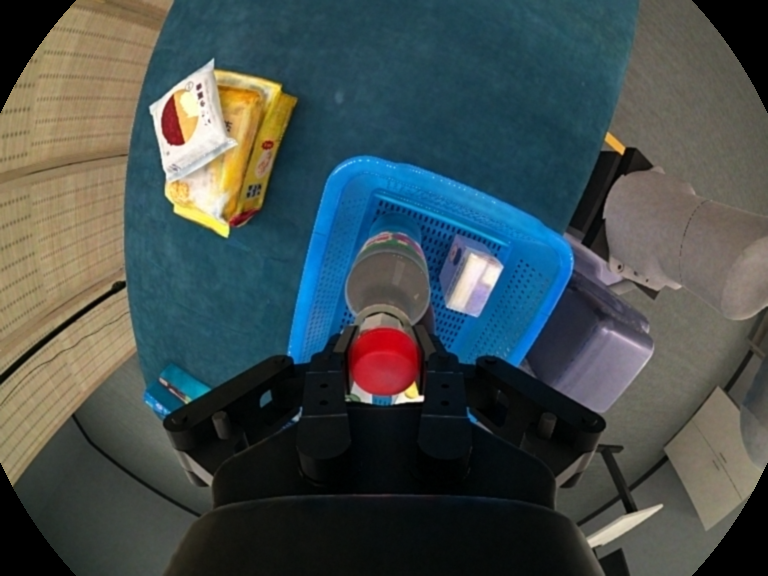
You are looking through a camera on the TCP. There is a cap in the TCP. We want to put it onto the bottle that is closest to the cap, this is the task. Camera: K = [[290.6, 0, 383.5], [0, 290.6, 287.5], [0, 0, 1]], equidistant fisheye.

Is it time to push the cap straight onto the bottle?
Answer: Not yet. Swing the cap's tail end 4 degrees left, pivoting on its leading end. Shift the cap 2.6 mm left and 3.6 mm to the far side. Then slide it straight on.
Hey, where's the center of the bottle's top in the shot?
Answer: [380, 345]
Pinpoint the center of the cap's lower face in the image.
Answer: [384, 353]
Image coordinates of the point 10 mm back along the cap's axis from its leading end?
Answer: [384, 367]
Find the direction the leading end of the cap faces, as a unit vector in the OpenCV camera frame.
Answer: [0.00, -0.43, 0.90]
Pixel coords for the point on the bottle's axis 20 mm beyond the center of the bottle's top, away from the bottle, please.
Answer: [376, 370]
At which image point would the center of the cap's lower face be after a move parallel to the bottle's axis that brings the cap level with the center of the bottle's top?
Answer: [386, 340]
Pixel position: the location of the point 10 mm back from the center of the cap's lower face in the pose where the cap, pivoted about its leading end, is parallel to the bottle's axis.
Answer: [383, 367]
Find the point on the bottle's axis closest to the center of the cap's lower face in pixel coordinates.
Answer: [378, 358]
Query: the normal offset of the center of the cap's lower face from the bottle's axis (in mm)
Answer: 4.5
